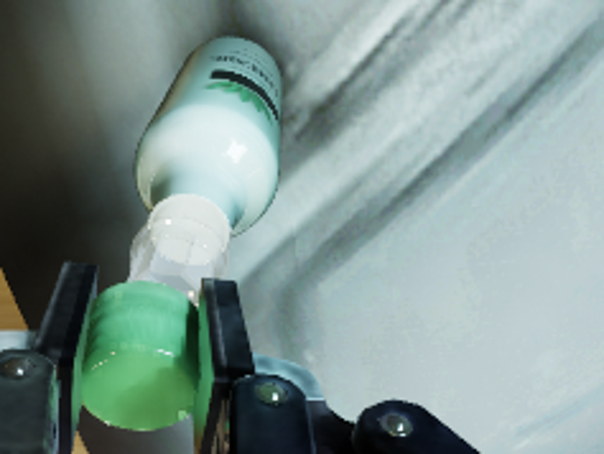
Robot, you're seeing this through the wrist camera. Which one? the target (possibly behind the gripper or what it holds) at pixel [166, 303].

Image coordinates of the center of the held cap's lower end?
(142, 325)
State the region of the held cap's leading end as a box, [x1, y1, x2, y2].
[84, 279, 201, 366]
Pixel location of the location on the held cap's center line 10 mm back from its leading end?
(141, 358)
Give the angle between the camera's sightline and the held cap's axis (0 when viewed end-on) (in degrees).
42
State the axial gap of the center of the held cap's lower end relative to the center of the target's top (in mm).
11.9
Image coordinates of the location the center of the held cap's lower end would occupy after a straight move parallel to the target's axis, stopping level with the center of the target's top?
(154, 291)
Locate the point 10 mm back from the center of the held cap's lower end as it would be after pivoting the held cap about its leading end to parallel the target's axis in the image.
(131, 357)
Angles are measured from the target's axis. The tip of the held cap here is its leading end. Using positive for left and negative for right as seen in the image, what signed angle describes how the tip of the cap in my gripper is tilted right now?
11°
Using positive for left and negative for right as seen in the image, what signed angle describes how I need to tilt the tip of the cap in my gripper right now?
-11°
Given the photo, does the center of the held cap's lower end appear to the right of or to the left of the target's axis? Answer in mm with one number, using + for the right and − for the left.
-3.5
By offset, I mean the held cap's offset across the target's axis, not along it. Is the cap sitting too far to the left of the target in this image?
Yes
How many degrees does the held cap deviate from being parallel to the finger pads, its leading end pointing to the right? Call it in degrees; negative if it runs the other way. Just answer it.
-1
